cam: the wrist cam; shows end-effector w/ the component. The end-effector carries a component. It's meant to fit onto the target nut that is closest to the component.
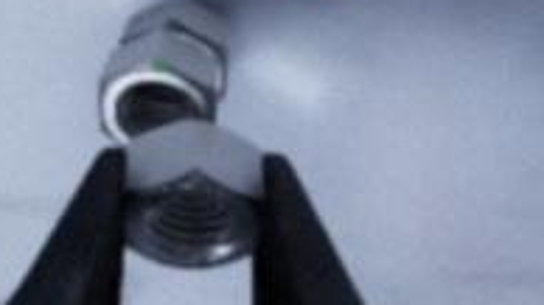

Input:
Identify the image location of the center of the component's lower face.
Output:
(192, 165)
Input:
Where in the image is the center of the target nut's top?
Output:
(155, 115)
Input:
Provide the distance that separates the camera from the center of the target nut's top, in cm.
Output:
12.0 cm
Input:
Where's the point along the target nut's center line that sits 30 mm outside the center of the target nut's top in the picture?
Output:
(122, 251)
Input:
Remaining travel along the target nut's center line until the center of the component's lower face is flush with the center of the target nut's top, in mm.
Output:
12.3 mm
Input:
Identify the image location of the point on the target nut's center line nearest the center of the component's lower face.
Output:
(143, 162)
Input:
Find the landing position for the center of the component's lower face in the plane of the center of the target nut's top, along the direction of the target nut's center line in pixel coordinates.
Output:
(199, 118)
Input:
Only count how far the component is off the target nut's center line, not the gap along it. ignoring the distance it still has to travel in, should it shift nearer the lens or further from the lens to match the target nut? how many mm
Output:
further from the lens, 1.6 mm
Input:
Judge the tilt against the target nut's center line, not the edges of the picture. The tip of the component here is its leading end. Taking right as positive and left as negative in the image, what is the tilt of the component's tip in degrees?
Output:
-6°
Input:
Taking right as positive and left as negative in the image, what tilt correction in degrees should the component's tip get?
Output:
6°
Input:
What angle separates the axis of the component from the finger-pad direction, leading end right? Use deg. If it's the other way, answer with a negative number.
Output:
0
